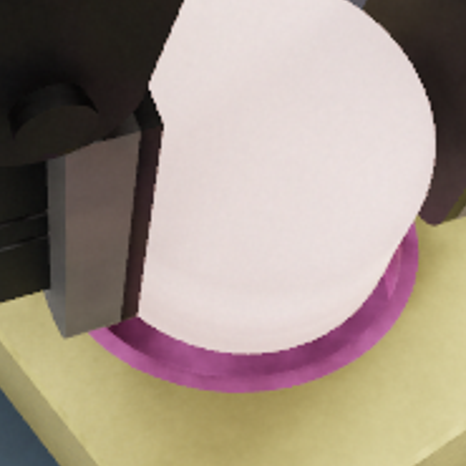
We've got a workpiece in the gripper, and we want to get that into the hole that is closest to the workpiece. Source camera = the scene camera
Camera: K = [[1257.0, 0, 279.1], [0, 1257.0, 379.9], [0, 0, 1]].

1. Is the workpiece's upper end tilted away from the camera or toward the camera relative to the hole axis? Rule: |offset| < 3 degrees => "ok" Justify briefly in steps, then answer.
Leading end at (238,204)
10 mm back along its center line: (253,156)
If it were straight, that would be at (241,133)
The difference has a component of 19.1 px toward the camera
At about 7.84 px/mm, that's 19.1 / 7.84 = 2.4 mm
Its upper end leans asin(2.4 / 10) = 14° that way, so its leading end points away from the camera
Final answer: toward
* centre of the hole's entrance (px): (235,238)
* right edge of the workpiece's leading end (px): (393,220)
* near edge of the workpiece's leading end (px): (227,353)
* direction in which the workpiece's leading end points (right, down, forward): [-0.17, 0.32, 0.93]
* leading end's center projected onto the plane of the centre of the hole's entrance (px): (237,235)
